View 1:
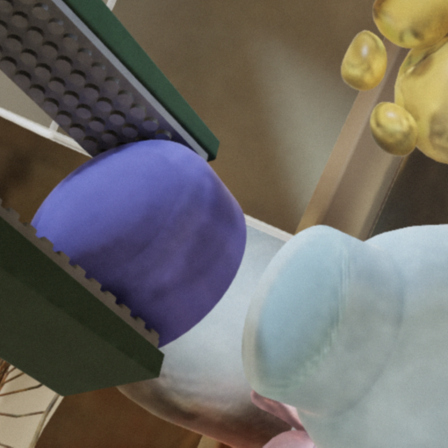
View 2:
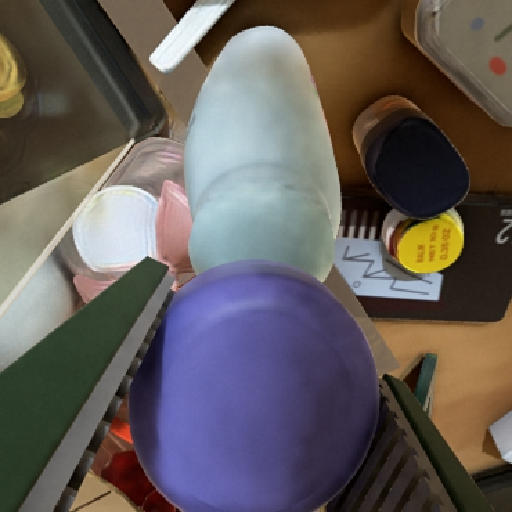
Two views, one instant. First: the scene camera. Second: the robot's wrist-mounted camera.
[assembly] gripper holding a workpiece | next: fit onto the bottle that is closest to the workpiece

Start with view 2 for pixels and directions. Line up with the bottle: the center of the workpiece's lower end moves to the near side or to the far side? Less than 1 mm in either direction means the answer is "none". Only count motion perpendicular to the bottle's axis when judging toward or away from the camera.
Near side
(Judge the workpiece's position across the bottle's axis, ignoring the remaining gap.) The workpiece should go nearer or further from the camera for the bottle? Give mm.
Nearer, 3.4 mm.
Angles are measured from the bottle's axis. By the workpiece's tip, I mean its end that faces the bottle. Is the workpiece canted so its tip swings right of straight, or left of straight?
Left
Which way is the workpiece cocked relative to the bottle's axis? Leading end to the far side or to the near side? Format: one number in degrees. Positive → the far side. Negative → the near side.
+27
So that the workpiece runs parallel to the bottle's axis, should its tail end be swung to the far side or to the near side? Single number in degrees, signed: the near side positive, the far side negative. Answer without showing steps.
-27
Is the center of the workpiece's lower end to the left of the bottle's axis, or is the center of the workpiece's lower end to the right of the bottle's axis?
Left
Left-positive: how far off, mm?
0.8 mm
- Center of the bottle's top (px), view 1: [294, 309]
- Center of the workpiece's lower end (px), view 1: [151, 266]
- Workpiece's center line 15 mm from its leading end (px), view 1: [111, 221]
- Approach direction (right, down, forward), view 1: [0.76, 0.38, 0.53]
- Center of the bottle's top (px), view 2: [262, 252]
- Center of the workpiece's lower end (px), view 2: [253, 366]
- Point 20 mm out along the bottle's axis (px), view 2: [259, 307]
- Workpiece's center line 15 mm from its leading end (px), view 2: [257, 406]
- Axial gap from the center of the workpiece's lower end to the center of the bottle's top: 32.6 mm
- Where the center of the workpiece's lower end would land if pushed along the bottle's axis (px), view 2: [258, 263]
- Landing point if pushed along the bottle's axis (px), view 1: [284, 318]
